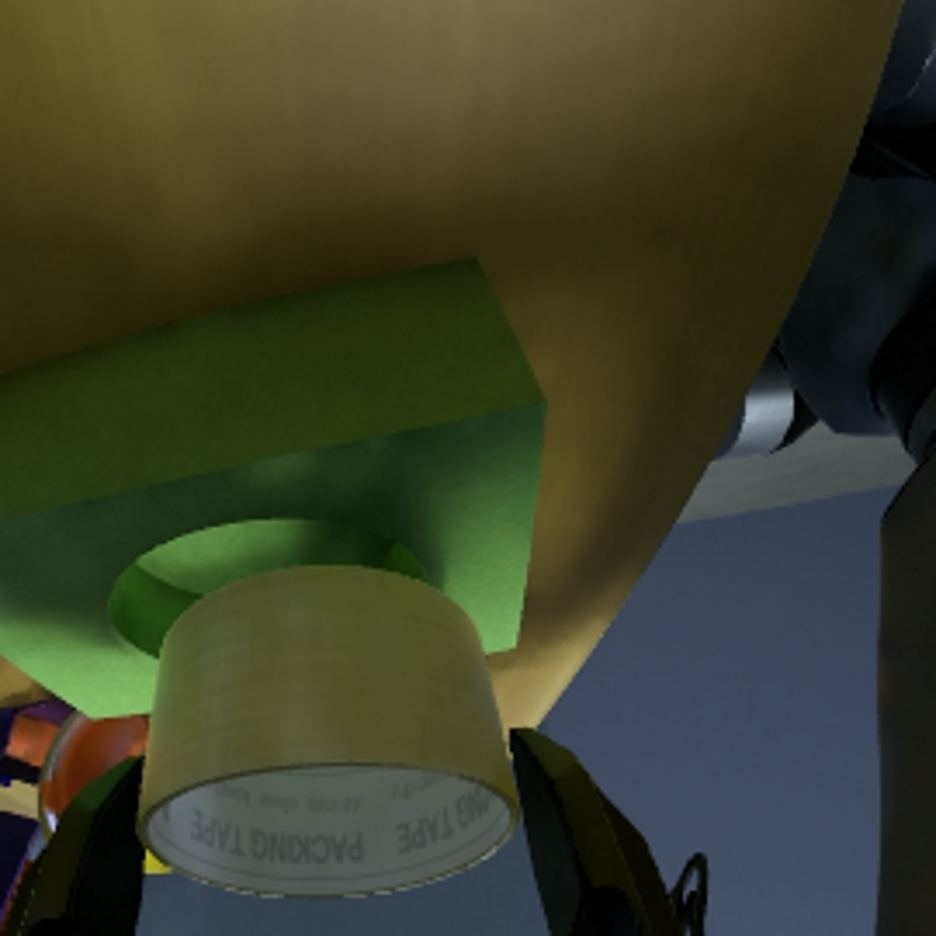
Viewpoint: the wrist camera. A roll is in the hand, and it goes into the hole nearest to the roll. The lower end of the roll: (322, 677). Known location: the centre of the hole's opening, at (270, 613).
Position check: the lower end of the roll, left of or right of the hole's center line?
Right
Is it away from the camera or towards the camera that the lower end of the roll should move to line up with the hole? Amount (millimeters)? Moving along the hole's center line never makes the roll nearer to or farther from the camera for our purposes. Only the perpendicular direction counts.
3 mm towards
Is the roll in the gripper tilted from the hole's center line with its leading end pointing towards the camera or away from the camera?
Away
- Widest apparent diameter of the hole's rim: 321 px
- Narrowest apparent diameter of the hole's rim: 155 px
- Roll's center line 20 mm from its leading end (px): (325, 747)
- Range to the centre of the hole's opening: 17.1 cm
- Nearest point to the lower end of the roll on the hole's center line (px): (275, 676)
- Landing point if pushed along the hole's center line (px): (314, 615)
